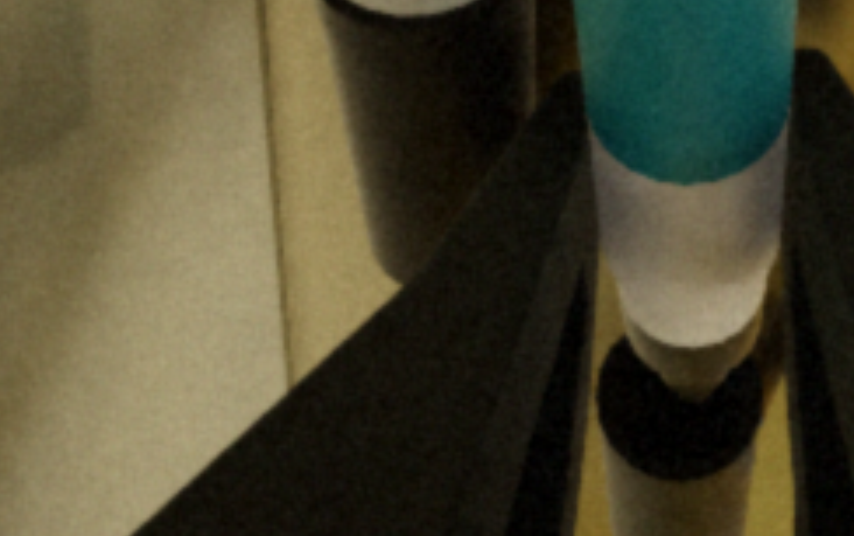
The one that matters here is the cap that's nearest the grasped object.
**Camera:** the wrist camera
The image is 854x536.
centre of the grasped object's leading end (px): (694, 391)
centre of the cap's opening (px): (679, 392)
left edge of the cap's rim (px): (611, 390)
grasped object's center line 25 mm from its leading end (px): (691, 281)
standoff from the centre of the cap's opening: 1.2 mm
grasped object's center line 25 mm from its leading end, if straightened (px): (697, 261)
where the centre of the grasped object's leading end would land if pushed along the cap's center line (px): (694, 397)
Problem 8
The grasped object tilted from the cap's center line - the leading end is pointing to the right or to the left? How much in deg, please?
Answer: 1° right
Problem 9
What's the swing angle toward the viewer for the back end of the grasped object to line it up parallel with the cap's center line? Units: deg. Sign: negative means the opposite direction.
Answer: -4
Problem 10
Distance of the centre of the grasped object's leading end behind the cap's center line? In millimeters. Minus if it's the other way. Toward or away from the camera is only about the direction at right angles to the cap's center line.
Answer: -0.5
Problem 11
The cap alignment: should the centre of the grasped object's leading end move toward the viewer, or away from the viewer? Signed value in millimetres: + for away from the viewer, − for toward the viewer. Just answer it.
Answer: 0.5
